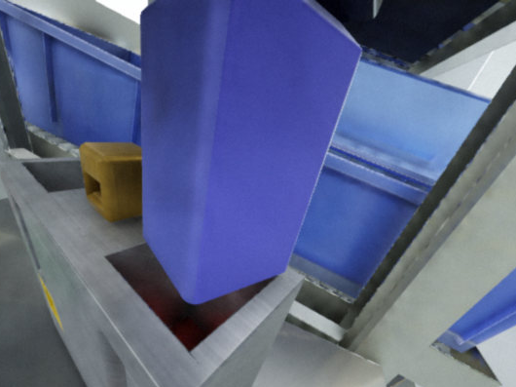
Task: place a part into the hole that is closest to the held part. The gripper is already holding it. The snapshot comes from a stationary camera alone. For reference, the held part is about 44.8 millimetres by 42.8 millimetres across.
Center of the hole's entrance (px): [196, 266]
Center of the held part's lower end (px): [213, 251]
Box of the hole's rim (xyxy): [104, 223, 277, 351]
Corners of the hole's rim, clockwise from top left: [104, 255], [199, 223], [277, 276], [189, 351]
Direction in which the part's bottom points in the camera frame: [-0.18, 0.88, 0.44]
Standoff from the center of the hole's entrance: 3.7 mm
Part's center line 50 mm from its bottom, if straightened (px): [238, 110]
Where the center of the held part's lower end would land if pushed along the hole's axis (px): [211, 259]
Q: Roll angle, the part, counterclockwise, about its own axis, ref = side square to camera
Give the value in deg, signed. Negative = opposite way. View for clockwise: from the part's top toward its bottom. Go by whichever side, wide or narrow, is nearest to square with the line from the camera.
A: 36
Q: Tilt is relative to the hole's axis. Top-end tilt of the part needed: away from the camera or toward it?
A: The top end needs tilting 5° toward the camera.
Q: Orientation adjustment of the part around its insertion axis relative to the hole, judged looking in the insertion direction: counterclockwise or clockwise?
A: counterclockwise
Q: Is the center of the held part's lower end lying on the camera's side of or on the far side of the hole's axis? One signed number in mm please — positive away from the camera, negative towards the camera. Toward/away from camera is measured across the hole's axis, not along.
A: 5.8
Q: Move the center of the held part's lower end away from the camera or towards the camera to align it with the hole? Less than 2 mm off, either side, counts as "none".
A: Towards
